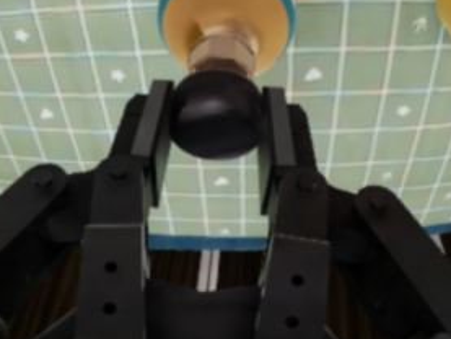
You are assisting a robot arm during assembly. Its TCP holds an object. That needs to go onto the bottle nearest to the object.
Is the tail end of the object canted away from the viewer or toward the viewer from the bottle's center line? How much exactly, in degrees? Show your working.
If it were straight, the object would be seen about 37° from end-on
It's seen about 50° from end-on
Its tail end leans 50 - 37 = 13° away from the viewer, so its leading end points toward the viewer
Answer: 13° away

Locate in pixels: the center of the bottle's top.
(220, 82)

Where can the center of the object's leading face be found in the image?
(218, 95)

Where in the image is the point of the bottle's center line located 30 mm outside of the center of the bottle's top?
(214, 139)

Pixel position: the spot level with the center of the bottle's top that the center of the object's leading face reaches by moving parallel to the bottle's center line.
(219, 82)

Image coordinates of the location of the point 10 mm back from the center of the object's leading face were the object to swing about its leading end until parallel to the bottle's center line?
(216, 114)
